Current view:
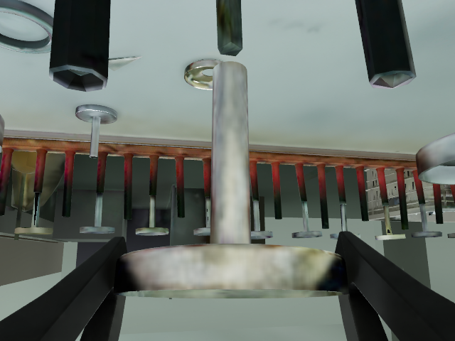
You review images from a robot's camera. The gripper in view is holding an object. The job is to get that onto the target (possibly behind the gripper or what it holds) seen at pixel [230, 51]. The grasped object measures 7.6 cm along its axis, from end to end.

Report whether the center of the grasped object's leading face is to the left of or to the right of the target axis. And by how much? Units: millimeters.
0.1 mm left
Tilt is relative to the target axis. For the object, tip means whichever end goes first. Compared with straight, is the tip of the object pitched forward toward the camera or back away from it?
The tip is pitched back away from the camera.
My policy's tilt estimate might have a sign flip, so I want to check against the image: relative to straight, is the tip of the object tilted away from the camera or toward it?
The tip is tilted away from the camera.
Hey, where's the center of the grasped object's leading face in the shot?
x=229, y=71
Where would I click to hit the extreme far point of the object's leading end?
x=229, y=81
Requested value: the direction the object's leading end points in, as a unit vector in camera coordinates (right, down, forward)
[0.00, -0.94, 0.35]
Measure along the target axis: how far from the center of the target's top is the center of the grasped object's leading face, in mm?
7.0 mm
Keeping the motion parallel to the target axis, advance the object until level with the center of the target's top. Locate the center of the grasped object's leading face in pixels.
x=229, y=54
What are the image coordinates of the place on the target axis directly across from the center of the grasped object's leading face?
x=230, y=69
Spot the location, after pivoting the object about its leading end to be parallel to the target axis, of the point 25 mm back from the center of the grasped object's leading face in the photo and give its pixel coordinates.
x=230, y=138
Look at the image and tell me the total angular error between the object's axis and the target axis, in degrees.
8
